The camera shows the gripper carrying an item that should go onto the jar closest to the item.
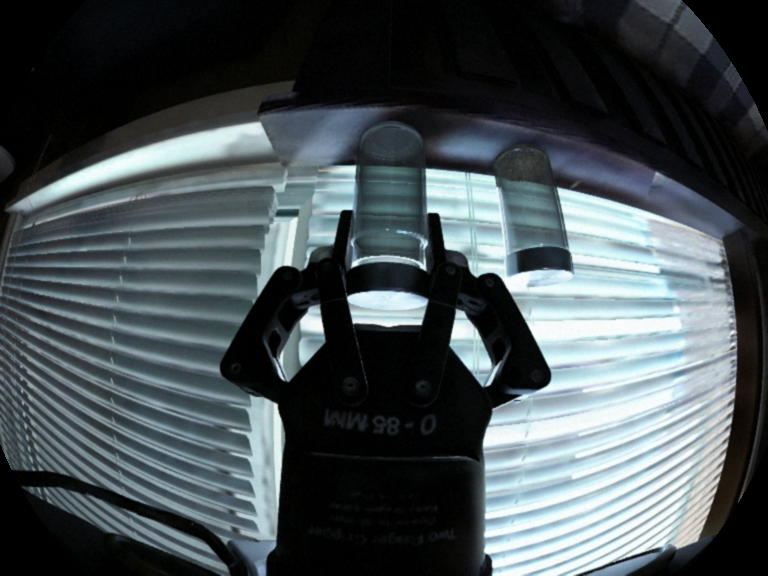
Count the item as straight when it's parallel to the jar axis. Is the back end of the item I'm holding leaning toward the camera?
Yes.
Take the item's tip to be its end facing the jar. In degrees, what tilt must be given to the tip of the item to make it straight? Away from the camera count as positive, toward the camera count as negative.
-4°
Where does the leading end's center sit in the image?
(388, 276)
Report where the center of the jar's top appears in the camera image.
(387, 267)
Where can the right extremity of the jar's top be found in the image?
(423, 268)
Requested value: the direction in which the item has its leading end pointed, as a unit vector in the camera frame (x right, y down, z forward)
[0.04, -0.96, 0.27]
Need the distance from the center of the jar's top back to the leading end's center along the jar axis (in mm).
5.1 mm
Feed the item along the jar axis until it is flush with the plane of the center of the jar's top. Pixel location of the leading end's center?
(388, 267)
